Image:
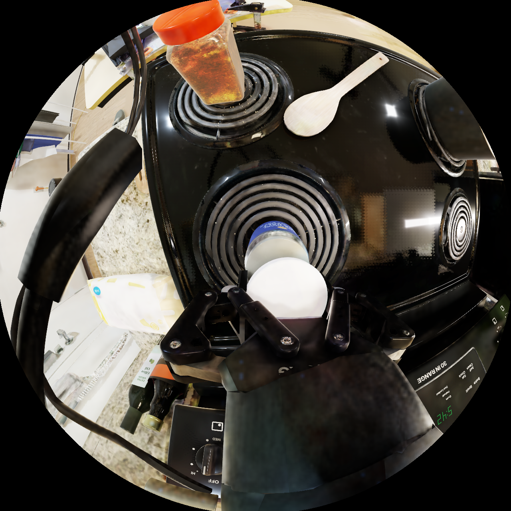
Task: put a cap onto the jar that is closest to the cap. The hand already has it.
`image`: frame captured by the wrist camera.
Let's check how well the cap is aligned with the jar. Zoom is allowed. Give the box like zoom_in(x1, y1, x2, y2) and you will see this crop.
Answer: zoom_in(220, 210, 370, 360)
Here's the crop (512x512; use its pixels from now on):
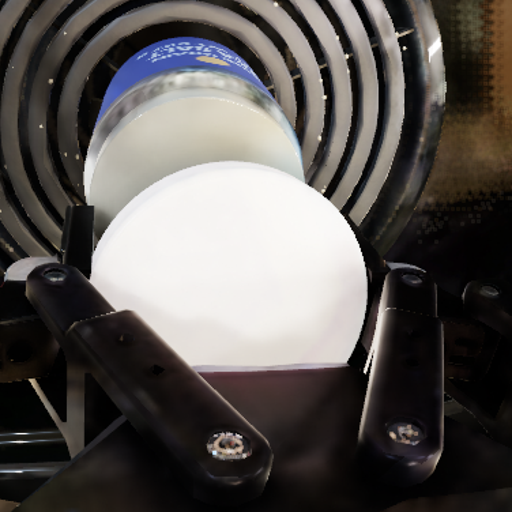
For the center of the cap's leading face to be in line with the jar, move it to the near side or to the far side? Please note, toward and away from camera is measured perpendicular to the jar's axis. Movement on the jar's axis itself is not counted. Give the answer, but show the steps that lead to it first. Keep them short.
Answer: Leading end at [223, 298], jar at [198, 204]
Gap along the axis ≈ 25.8 mm
Pushed straight on, it lands at [213, 249]
Its miss has a component of 47.4 px to the far side
Scale that way ≈ 3.31 px/mm
Offset = 47.4 / 3.31 = 14.3 mm
Answer: Near side
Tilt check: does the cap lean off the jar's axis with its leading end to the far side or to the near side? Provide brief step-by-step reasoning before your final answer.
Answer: If it were straight, the cap would be seen about 33° from end-on
It's seen about 22° from end-on
Its tail end leans 33 - 22 = 11° to the near side, so its leading end points to the far side
Answer: Far side
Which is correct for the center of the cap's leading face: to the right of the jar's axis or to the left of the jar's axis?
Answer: Right
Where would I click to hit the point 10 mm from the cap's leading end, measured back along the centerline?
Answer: [232, 312]
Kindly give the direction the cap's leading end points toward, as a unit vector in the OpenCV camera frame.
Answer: [-0.04, -0.09, 0.99]
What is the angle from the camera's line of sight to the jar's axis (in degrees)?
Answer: 23
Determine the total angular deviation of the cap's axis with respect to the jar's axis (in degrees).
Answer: 14
